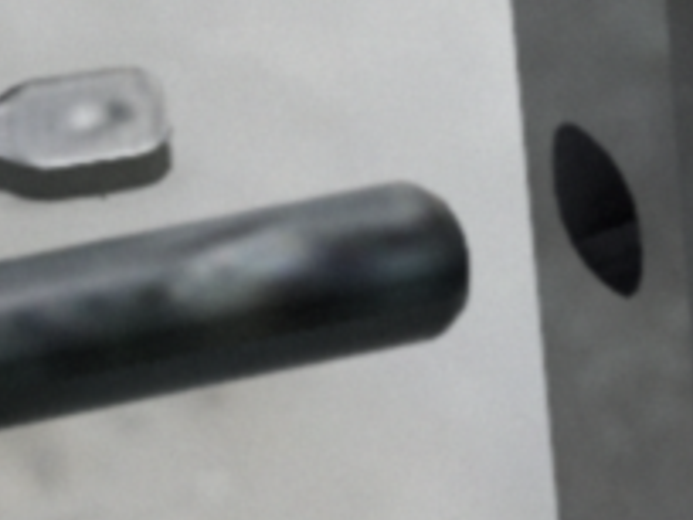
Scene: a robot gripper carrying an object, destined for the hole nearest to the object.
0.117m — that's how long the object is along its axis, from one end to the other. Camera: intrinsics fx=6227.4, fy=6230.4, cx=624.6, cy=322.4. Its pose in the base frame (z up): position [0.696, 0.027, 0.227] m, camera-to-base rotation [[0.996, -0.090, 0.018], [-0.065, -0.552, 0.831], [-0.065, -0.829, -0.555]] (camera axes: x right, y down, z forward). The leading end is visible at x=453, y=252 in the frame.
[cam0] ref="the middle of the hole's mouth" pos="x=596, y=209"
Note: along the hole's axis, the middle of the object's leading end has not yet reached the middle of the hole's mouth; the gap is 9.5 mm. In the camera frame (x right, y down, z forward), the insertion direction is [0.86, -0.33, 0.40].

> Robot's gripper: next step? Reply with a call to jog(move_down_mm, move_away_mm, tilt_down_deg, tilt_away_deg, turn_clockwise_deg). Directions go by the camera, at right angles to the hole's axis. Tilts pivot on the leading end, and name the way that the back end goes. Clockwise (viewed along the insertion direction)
jog(0.6, 0.5, 9, -4, 0)
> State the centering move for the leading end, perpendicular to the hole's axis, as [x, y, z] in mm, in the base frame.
[0.0, 0.0, -0.8]
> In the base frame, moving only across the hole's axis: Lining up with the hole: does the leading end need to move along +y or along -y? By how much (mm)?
0.0 mm
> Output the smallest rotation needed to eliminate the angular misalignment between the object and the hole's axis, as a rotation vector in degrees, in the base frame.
[2, -4, 8]
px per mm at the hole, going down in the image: 17.3
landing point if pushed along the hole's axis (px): x=596, y=198
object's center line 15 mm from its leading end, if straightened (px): x=221, y=339
